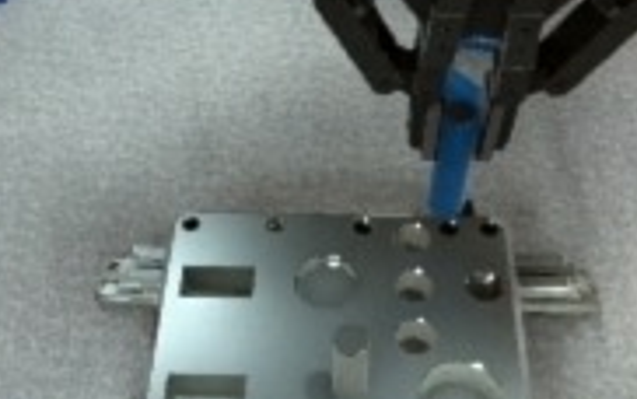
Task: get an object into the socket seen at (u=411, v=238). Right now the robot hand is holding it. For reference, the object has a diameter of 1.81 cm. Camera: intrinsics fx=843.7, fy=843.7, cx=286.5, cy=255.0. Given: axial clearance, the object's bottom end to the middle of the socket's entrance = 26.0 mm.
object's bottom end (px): (444, 204)
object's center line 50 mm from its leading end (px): (456, 133)
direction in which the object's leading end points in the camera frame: [0.04, 0.60, 0.80]
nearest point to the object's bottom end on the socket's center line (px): (416, 207)

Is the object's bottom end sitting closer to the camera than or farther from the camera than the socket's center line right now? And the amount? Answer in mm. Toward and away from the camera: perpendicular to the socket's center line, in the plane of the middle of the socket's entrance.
Can't tell exactly from this view: somewhere between 2.0 mm farther and 12.0 mm farther. I'd look again from closer, or from another side.
